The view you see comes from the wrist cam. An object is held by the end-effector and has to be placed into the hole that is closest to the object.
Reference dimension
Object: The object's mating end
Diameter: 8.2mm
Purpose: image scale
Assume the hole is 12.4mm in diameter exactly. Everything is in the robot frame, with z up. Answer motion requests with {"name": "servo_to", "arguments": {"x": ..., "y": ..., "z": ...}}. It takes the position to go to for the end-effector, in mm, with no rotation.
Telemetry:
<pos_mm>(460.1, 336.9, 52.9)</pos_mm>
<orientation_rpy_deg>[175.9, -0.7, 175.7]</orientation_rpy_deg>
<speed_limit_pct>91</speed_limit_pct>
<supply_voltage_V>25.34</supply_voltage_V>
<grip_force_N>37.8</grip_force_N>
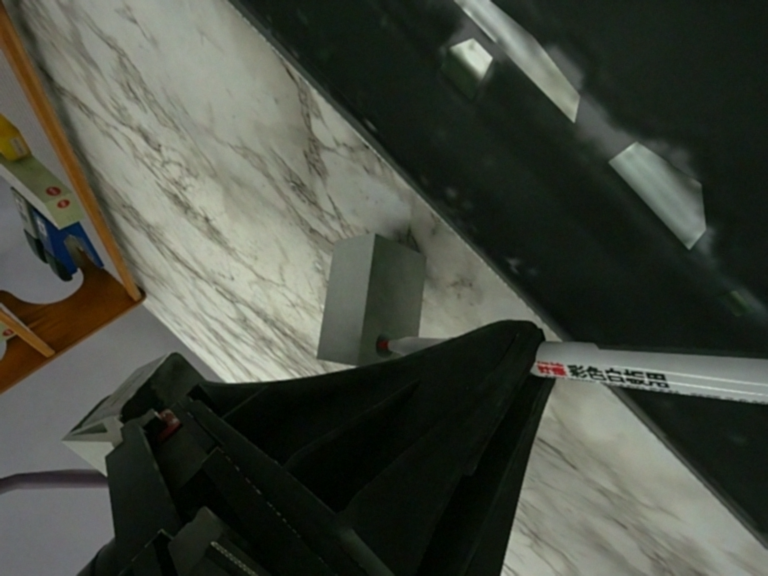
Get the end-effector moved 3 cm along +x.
{"name": "servo_to", "arguments": {"x": 490.1, "y": 336.9, "z": 52.9}}
